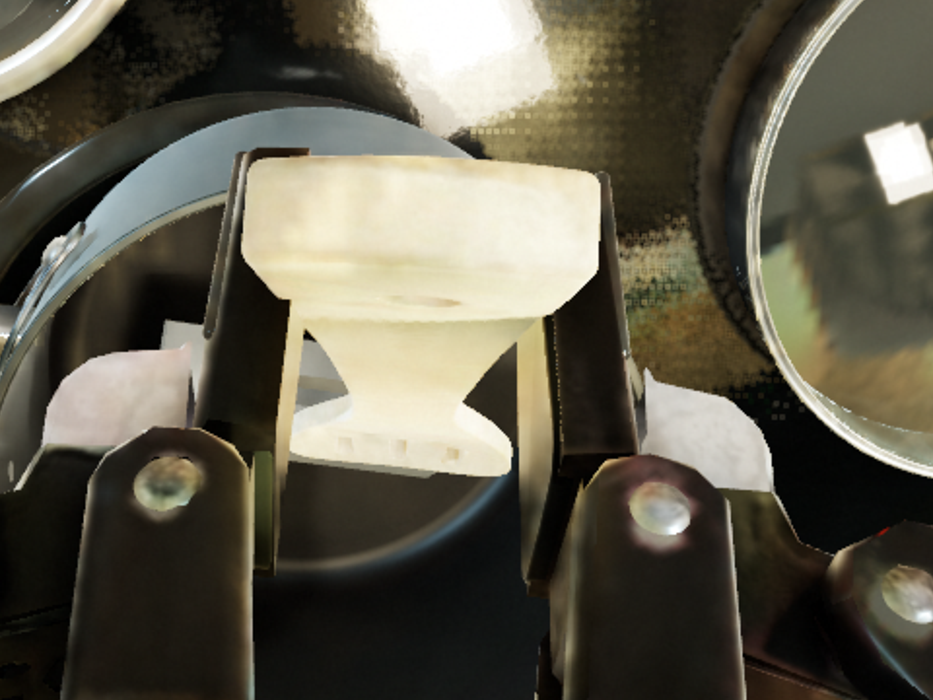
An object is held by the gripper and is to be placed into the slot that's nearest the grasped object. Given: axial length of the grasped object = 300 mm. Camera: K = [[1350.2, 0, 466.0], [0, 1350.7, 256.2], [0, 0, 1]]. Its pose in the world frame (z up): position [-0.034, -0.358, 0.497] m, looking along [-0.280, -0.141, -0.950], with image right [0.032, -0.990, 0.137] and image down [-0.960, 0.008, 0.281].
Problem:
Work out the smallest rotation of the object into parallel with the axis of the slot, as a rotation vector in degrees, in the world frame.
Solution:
[8, 3, -4]

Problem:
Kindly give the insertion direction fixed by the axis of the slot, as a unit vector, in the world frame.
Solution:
[-0.52, 0.08, -0.85]

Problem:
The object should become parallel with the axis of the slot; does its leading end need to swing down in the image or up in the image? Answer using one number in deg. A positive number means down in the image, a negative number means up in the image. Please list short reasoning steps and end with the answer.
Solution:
Leading end at (396, 457)
50 mm back along its center line: (398, 443)
If it were straight, that would be at (428, 434)
The difference has a component of 10.1 px down in the image
At about 3.99 px/mm, that's 10.1 / 3.99 = 2.5 mm
Its tail end leans asin(2.5 / 50) = 3° that way, so its leading end points up in the image
So: 3

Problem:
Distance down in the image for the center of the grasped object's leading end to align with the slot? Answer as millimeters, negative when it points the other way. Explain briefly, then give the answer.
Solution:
Leading end at (396, 457), slot at (326, 393)
Gap along the axis ≈ 3.2 mm
Pushed straight in, it lands at (394, 458)
Its miss has a component of 62.9 px down in the image
Scale that way ≈ 3.45 px/mm
Offset = 62.9 / 3.45 = 18.2 mm
So: -18.2

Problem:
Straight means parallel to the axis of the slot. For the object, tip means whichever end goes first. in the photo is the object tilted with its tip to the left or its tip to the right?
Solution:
right

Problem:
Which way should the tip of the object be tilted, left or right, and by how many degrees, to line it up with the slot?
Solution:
Left, 9 degrees

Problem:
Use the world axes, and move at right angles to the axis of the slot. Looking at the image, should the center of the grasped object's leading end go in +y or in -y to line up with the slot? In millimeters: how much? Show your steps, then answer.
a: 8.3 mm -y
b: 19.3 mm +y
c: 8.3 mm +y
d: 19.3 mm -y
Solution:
Move right ≈ -20.0 mm, along [-0.08, -1.00, -0.04]
Move down in the image ≈ -18.2 mm, along [-0.85, 0.04, 0.52]
y: -20.0 × -1.0 + -18.2 × 0.04 = 19.3 mm
So: b
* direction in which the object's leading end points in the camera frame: [-0.06, 0.21, 0.98]
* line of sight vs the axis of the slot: 11°
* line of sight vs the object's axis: 4°
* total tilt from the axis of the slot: 9°
